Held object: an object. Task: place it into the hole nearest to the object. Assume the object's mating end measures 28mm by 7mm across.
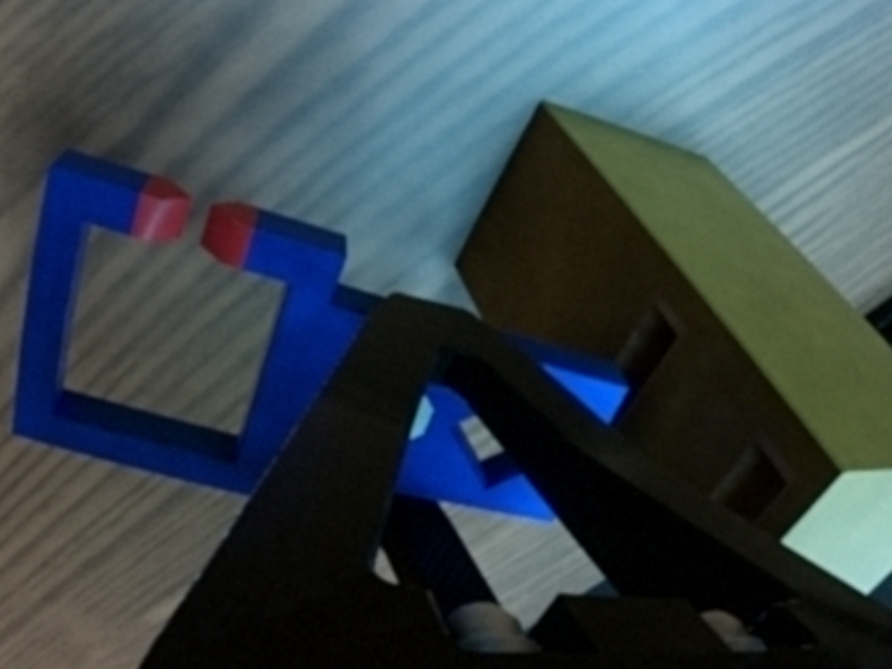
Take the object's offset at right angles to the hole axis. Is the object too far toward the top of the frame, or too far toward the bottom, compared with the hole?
Too far toward the bottom
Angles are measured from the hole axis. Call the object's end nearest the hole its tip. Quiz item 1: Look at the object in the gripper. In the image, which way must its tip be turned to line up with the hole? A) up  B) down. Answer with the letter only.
A
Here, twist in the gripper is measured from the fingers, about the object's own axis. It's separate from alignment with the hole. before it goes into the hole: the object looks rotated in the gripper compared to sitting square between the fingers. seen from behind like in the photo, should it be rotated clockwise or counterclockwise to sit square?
clockwise
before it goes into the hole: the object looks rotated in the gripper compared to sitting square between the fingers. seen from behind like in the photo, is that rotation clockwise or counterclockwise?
counterclockwise
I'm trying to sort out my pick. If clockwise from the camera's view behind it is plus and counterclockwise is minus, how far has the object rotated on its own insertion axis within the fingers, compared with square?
-7°
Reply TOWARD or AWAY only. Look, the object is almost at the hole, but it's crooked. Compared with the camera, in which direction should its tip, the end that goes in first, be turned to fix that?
AWAY
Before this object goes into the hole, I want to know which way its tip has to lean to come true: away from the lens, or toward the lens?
Away from the lens
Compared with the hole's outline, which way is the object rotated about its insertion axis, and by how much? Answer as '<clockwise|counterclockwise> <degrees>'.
counterclockwise 8
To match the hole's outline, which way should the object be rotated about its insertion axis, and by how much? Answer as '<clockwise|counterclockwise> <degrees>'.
clockwise 8
